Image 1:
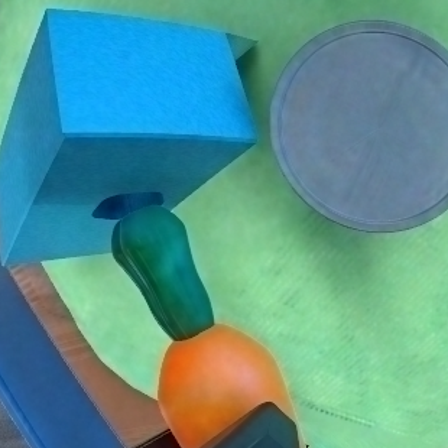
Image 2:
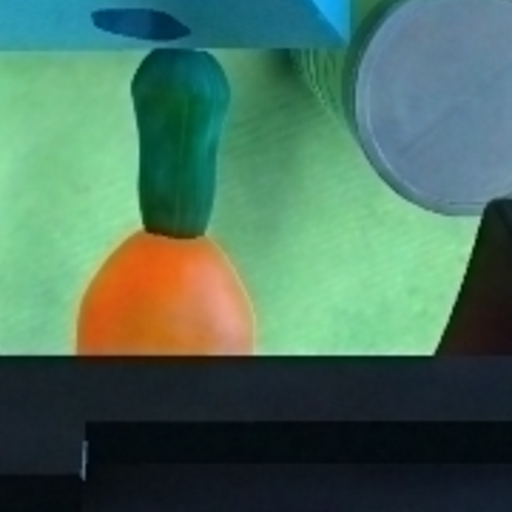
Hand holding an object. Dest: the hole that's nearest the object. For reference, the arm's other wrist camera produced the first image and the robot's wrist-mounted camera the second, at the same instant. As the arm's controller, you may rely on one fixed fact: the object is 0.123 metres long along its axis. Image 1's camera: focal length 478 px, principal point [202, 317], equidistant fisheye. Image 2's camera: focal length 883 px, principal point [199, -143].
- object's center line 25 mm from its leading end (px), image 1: [182, 313]
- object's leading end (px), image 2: [181, 48]
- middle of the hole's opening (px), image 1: [128, 206]
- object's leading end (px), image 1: [135, 212]
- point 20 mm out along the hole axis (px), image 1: [144, 282]
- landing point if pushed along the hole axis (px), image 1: [130, 189]
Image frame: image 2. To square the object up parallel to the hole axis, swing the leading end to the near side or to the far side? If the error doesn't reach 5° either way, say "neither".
far side
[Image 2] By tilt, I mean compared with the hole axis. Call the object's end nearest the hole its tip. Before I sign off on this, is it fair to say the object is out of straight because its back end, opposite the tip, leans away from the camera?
Yes
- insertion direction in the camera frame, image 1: [-0.23, -0.97, 0.07]
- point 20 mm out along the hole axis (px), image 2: [124, 135]
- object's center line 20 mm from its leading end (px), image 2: [175, 168]
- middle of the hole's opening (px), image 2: [141, 24]
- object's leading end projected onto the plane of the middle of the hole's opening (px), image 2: [185, 16]
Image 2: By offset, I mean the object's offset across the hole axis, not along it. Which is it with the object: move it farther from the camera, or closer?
Move it farther from the camera, 8.3 mm.
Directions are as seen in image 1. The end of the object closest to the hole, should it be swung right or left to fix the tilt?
It should be swung right.
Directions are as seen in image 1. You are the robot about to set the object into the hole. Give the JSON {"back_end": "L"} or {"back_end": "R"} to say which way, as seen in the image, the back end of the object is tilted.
{"back_end": "R"}
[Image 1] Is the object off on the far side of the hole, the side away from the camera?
No
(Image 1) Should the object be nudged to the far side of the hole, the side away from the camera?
Yes
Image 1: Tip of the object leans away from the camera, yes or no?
No
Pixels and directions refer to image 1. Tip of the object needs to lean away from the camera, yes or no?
Yes
